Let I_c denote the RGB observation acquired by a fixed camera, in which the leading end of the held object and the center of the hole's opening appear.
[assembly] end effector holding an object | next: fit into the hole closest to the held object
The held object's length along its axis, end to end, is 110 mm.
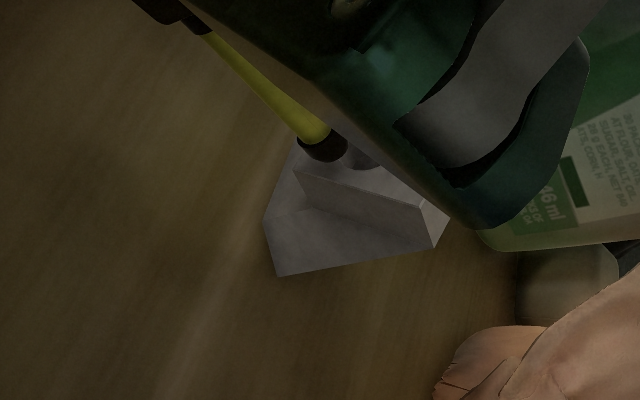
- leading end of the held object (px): (332,149)
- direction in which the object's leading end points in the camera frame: [0.47, 0.57, 0.68]
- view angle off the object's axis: 50 deg
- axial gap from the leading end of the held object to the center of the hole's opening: 0.0058 m
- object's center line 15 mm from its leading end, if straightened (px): (315,113)
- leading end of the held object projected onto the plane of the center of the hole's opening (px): (338,162)

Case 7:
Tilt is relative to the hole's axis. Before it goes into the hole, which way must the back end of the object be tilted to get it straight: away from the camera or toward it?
The back end must be tilted 6° toward the camera.

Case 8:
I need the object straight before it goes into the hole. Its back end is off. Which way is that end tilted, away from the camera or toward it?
Away from the camera.

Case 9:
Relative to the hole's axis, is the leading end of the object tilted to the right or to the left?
right

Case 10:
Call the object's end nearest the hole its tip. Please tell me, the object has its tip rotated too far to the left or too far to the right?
Too far to the right.

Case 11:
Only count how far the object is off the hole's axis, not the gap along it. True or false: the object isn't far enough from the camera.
True

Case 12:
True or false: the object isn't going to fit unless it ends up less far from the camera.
False
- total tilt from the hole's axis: 11 deg
